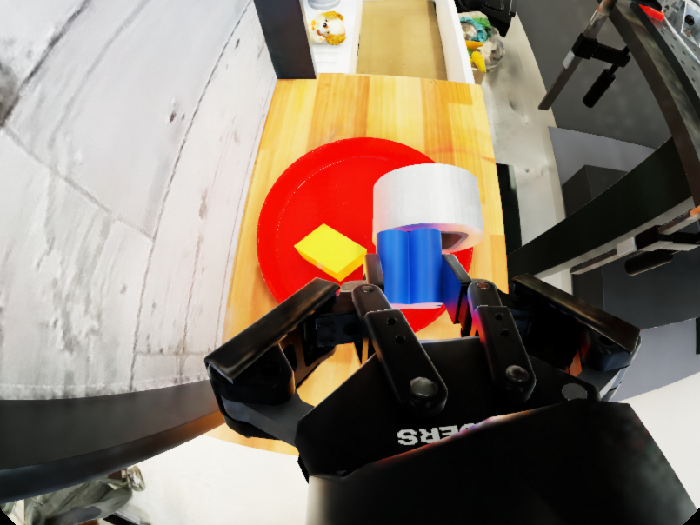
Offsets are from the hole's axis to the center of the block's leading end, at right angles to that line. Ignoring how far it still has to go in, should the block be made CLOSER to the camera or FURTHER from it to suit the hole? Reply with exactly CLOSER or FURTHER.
FURTHER
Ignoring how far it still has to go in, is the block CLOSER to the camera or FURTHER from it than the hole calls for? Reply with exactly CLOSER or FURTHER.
CLOSER
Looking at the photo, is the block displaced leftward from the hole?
Yes
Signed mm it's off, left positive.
12.0 mm
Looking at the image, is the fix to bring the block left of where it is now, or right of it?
The fix is to bring it right.
